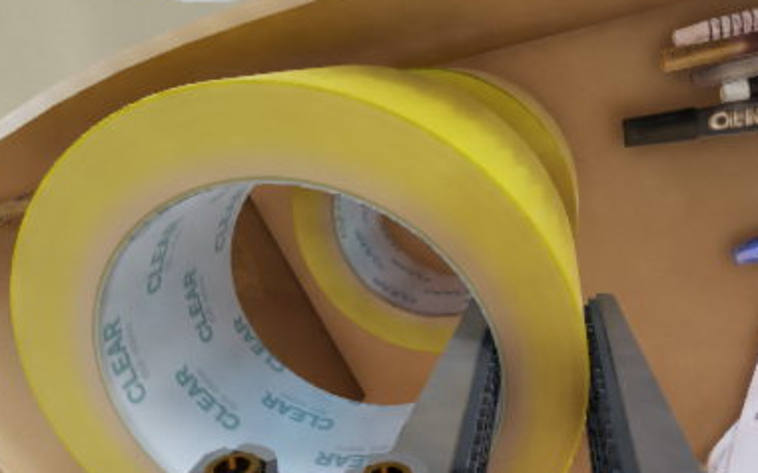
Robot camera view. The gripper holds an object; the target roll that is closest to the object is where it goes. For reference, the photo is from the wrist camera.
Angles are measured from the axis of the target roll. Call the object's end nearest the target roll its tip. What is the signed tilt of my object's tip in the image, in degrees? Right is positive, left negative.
-3°

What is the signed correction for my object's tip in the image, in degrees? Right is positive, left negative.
3°

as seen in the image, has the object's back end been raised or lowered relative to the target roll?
it's been lowered.

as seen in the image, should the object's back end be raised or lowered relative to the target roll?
it should be raised.
